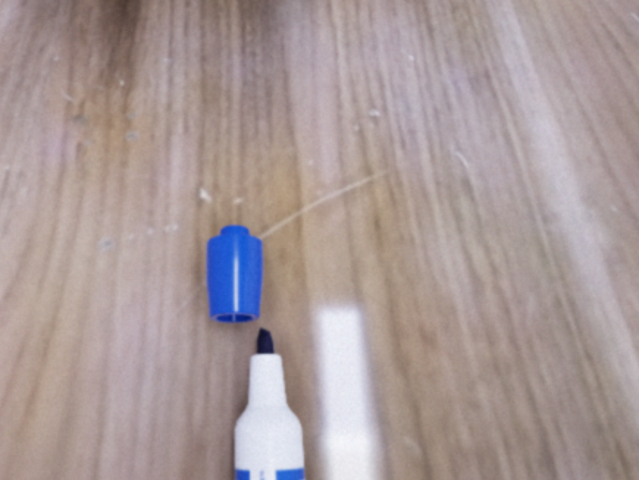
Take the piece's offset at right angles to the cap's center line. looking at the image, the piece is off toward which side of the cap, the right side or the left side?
the right side

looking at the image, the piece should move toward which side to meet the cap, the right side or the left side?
the left side

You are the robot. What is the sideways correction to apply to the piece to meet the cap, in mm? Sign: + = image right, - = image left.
-8 mm
